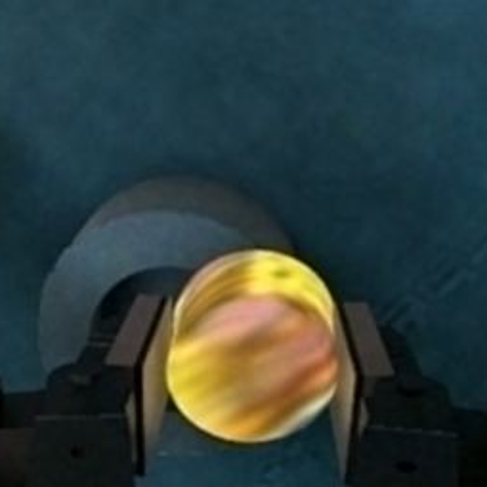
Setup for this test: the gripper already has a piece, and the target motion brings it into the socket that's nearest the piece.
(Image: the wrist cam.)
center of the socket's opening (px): x=168, y=342
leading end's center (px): x=253, y=322
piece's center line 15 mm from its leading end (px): x=251, y=357
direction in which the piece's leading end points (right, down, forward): [0.07, -0.29, 0.96]
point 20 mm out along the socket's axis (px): x=157, y=381
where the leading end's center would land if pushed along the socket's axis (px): x=254, y=299
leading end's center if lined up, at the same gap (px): x=161, y=367

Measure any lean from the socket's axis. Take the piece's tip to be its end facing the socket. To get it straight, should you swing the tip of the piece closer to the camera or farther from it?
farther

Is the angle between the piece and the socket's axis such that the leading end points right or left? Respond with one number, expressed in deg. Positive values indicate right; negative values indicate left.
0

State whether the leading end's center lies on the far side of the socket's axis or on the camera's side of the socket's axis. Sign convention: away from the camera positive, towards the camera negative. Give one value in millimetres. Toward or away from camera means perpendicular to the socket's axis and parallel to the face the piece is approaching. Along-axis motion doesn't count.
-14.8
